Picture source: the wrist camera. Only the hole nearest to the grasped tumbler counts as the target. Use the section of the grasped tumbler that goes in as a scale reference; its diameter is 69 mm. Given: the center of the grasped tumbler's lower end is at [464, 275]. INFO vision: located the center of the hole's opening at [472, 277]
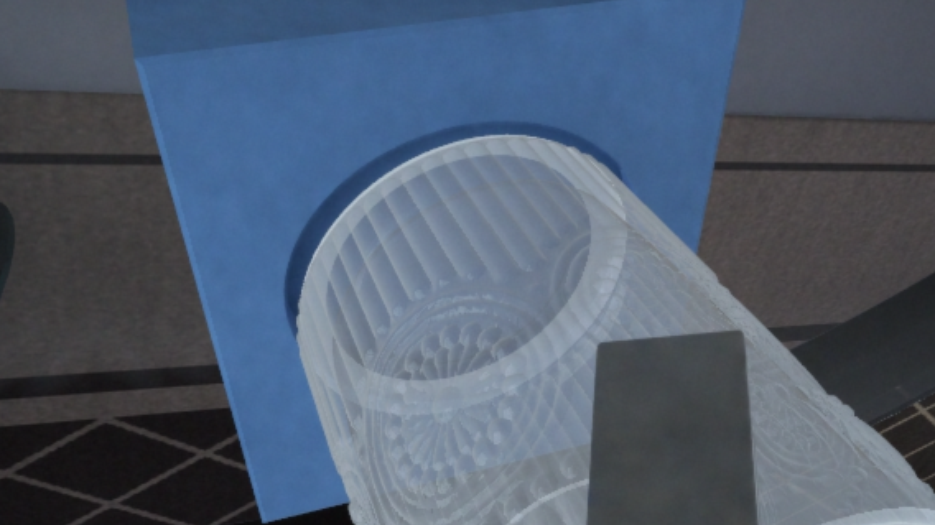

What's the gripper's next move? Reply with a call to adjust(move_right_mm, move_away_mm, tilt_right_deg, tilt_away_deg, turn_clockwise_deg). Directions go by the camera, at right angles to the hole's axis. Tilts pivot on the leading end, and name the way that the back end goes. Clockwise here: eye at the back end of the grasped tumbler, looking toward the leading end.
adjust(1.3, 7.2, -7, 0, 0)
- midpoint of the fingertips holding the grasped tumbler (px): [680, 403]
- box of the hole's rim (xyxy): [285, 121, 641, 401]
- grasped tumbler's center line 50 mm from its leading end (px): [580, 463]
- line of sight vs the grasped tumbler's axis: 45.5 degrees
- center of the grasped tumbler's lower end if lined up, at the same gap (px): [480, 297]
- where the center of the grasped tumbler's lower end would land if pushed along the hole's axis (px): [456, 255]
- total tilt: 6.8 degrees
